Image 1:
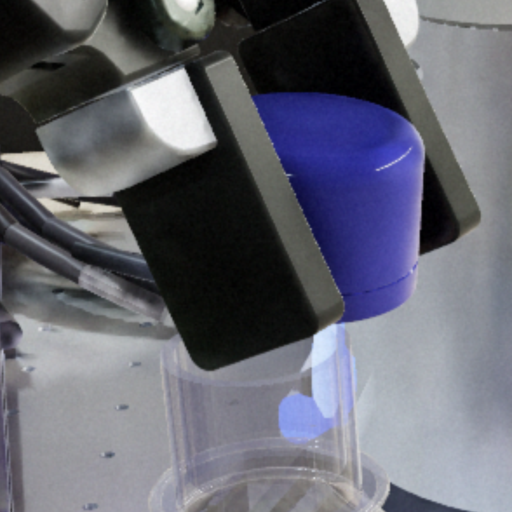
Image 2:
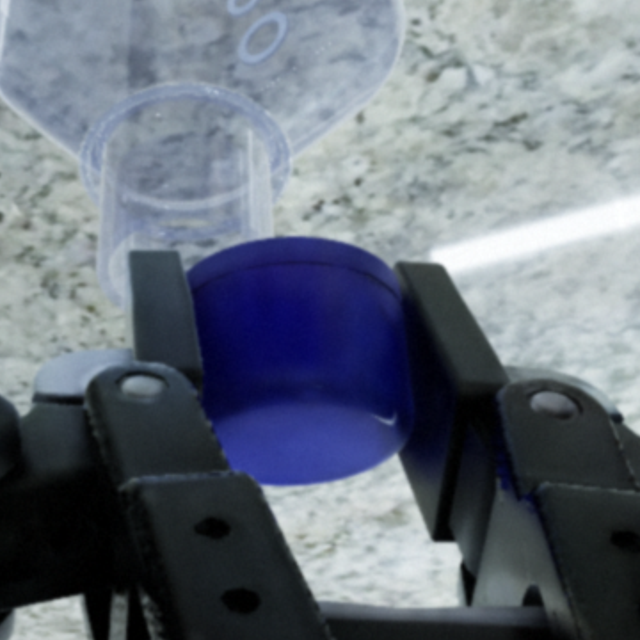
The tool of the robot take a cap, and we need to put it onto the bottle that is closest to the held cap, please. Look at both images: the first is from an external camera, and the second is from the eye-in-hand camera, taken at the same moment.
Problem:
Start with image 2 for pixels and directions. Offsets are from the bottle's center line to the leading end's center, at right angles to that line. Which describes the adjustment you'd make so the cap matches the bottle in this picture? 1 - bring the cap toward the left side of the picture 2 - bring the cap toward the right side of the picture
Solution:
1
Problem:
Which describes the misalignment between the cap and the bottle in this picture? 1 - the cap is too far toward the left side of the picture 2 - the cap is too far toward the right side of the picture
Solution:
2
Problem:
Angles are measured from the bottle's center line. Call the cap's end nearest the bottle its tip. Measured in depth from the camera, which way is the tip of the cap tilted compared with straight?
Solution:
Toward the camera
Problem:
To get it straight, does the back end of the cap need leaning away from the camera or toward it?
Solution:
Toward the camera
